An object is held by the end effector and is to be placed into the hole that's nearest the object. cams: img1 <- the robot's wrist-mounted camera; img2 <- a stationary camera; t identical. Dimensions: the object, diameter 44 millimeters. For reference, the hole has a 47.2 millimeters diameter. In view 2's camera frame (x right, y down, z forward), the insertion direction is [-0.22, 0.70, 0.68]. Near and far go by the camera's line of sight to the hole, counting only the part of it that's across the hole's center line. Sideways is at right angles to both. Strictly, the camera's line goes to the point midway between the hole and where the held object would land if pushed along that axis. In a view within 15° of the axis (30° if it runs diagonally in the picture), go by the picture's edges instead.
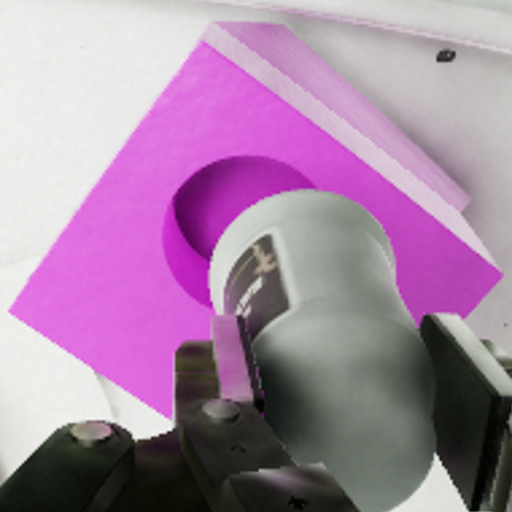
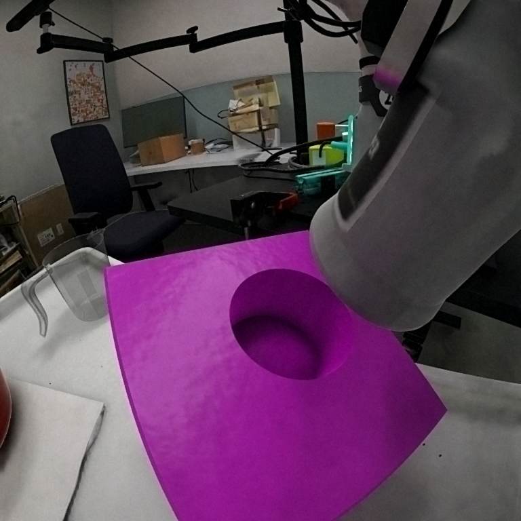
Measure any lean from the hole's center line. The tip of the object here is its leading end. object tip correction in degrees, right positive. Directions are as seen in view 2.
6

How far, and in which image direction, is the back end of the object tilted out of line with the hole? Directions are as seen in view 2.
6° to the right

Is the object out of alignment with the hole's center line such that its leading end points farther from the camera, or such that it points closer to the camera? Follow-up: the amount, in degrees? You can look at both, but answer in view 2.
5° farther

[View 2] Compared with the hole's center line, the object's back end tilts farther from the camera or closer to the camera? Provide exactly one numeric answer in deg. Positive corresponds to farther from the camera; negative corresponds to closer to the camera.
-5

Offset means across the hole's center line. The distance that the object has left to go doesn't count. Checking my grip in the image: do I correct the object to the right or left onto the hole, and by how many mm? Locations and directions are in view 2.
Left, 12.1 mm

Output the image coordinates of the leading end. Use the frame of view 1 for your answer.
(302, 274)

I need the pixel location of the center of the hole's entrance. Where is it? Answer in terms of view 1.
(247, 238)

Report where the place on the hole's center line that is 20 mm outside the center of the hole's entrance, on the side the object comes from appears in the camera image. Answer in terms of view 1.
(247, 264)

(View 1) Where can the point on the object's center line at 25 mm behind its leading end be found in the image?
(318, 329)

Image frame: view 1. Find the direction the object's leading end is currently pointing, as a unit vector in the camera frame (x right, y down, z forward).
[-0.01, -0.50, 0.87]

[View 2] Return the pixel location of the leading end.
(378, 259)

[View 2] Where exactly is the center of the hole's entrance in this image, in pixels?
(295, 317)

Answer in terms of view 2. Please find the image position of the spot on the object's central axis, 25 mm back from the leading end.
(434, 194)

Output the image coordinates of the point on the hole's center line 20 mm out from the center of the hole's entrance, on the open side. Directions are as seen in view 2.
(316, 281)

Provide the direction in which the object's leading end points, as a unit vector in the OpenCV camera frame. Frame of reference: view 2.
[-0.25, 0.58, 0.77]

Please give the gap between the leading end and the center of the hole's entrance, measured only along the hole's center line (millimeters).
34.7

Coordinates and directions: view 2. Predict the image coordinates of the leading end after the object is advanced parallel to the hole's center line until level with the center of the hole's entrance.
(329, 326)

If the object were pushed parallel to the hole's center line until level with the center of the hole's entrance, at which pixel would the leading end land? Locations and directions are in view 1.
(295, 227)

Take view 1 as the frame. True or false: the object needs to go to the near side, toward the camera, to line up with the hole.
False

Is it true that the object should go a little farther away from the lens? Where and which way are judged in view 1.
Yes
